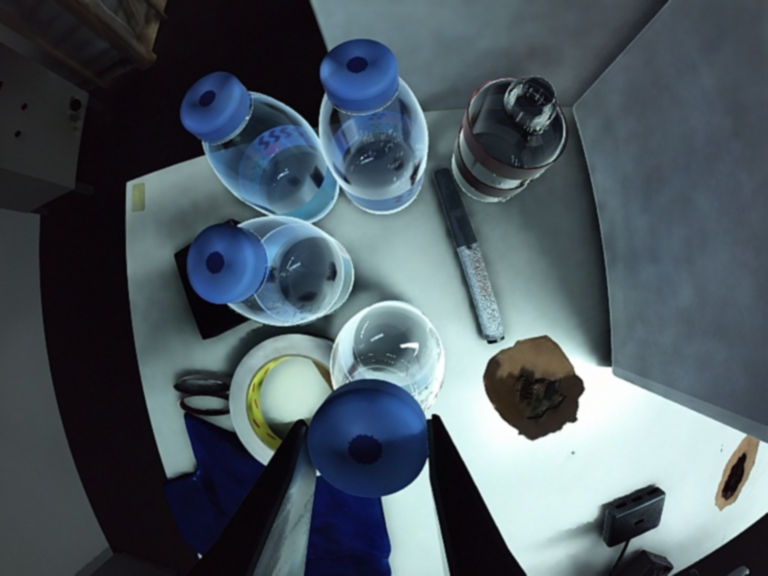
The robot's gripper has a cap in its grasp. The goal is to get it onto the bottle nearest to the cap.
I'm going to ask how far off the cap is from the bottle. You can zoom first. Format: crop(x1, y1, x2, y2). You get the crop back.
crop(280, 260, 500, 480)
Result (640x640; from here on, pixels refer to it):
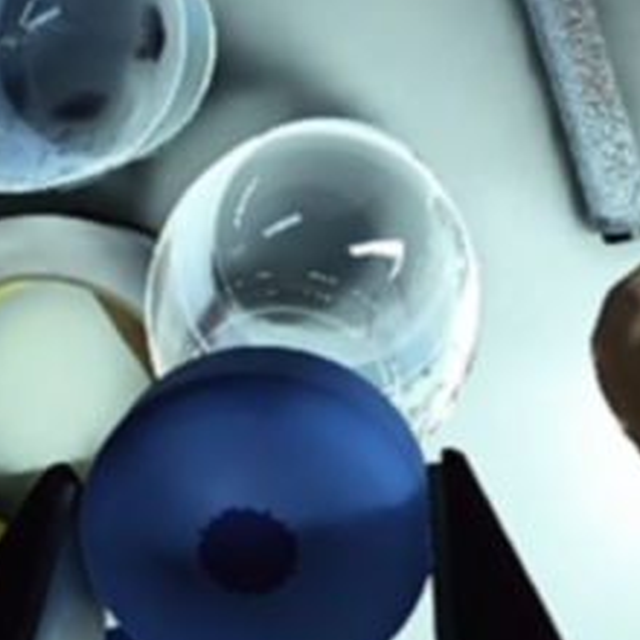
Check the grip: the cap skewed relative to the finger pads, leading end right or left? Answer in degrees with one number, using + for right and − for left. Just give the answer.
-0.3
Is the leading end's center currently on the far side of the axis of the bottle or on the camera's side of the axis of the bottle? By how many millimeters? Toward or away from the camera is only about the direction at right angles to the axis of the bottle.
1.7 mm to the camera's side
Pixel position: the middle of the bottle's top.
(290, 389)
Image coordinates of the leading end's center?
(266, 497)
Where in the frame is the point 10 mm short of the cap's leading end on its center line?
(253, 540)
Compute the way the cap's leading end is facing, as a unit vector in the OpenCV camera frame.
[0.08, 0.00, 1.00]
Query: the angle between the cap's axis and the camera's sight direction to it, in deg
24.3
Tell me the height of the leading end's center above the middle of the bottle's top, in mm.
41.0
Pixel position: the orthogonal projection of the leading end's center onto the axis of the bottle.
(258, 511)
